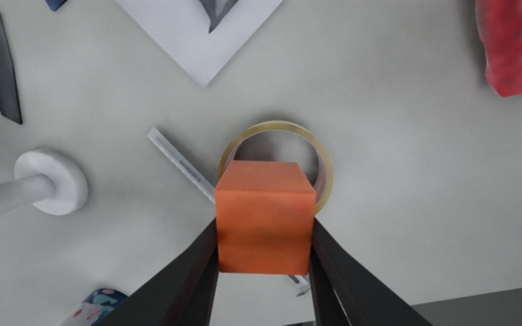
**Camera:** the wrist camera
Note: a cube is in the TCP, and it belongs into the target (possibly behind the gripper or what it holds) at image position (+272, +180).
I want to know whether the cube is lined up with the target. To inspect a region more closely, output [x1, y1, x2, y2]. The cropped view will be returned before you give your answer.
[160, 60, 360, 260]
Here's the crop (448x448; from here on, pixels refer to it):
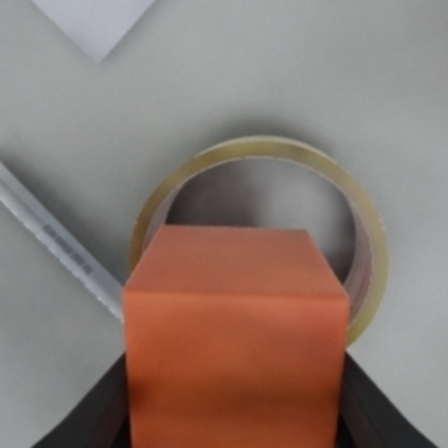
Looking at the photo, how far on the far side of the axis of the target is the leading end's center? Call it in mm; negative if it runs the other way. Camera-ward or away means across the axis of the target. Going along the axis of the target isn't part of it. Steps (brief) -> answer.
Leading end at (231, 297), target at (252, 268)
Gap along the axis ≈ 3.7 mm
Pushed straight in, it lands at (232, 292)
Its miss has a component of 27.5 px to the far side
Scale that way ≈ 2.7 px/mm
Offset = 27.5 / 2.7 = 10.2 mm
Answer: 10.2
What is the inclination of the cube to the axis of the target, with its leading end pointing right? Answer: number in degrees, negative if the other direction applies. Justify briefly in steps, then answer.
Leading end at (231, 297)
30 mm back along its center line: (230, 347)
If it were straight, that would be at (219, 346)
The difference has a component of 11.4 px right
At about 3.75 px/mm, that's 11.4 / 3.75 = 3.0 mm
Its rear end leans asin(3.0 / 30) = 6° that way, so its leading end points left
Answer: -6
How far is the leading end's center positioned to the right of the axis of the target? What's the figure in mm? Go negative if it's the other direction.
-4.7
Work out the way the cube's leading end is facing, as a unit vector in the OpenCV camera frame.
[0.02, -0.29, 0.96]
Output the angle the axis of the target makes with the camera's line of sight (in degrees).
22°
